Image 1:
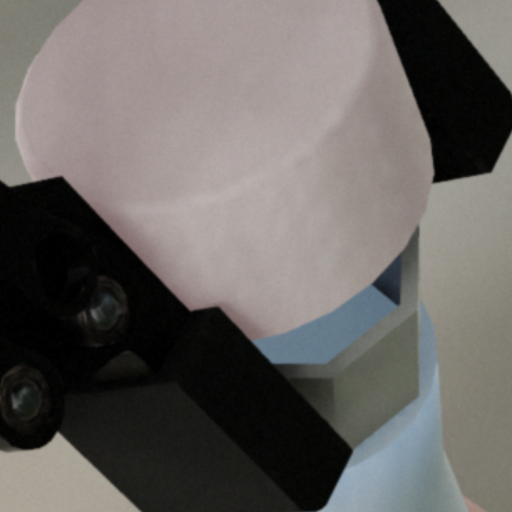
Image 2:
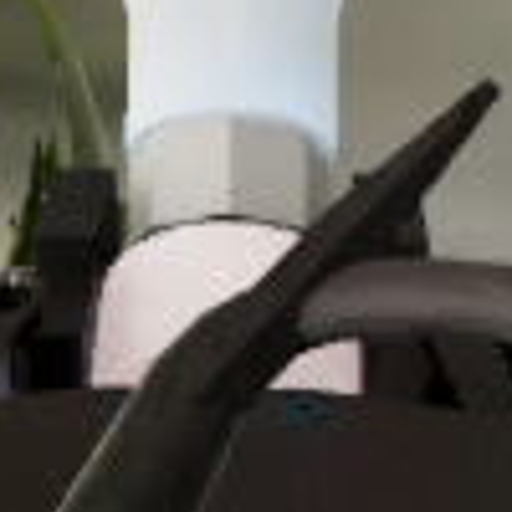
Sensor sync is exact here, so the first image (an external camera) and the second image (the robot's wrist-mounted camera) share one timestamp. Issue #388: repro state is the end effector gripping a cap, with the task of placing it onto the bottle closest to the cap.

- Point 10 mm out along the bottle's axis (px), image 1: (272, 188)
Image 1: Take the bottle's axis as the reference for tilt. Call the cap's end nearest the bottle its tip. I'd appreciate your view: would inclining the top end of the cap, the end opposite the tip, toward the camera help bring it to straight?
Yes
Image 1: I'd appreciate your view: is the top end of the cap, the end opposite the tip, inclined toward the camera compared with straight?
No
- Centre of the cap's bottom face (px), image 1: (254, 201)
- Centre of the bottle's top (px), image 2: (228, 256)
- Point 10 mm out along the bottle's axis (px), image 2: (226, 334)
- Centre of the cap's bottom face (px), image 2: (229, 304)
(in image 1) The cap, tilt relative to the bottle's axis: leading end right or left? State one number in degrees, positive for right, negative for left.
13
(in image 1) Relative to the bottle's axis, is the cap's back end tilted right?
No
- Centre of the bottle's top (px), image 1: (279, 263)
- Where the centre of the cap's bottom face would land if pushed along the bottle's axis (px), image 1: (259, 253)
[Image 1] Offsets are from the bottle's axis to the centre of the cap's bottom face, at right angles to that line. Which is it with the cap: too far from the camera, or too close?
Too far from the camera, 1.2 mm.
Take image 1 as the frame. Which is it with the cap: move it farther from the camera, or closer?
Move it closer to the camera, 1.2 mm.
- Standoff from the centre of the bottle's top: 7.0 mm
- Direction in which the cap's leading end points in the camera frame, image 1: [0.34, 0.59, 0.73]
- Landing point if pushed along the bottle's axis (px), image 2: (231, 250)
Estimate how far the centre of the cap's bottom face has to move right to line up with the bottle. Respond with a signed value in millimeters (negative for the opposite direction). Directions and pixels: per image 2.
-0.3
